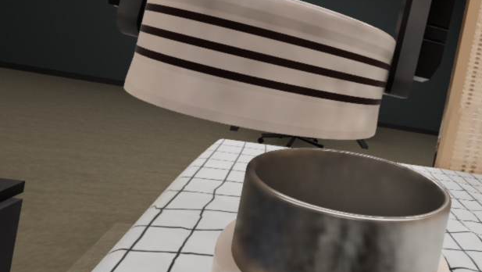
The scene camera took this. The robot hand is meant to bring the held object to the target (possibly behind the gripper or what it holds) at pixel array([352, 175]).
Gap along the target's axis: 1.32 cm

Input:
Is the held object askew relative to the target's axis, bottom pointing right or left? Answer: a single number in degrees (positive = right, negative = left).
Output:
-2

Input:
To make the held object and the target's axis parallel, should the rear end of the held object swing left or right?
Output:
Left

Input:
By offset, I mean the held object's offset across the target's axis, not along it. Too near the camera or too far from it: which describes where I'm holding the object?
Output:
Too far from it.

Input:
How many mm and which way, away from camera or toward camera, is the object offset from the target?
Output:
6.4 mm away from the camera.
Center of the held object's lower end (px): [263, 107]

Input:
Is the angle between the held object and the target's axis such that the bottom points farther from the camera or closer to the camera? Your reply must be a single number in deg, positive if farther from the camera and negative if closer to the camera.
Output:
-1
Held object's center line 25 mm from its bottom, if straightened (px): [280, 18]
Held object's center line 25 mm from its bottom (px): [284, 19]
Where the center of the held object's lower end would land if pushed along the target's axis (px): [254, 154]

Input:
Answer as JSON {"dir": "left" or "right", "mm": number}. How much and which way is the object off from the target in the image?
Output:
{"dir": "left", "mm": 27.2}
